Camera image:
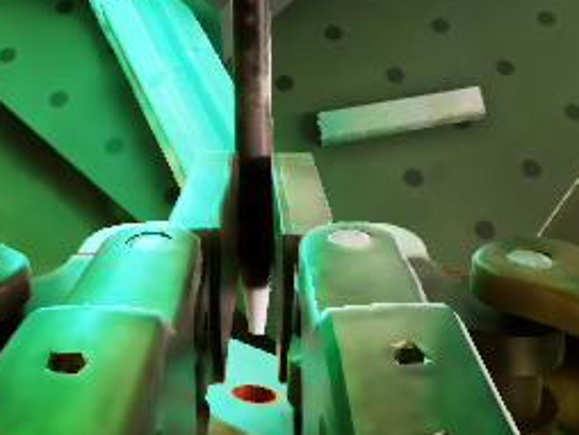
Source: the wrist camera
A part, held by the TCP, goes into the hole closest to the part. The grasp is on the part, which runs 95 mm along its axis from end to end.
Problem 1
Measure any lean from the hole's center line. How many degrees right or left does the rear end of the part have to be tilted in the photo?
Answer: 3° right.
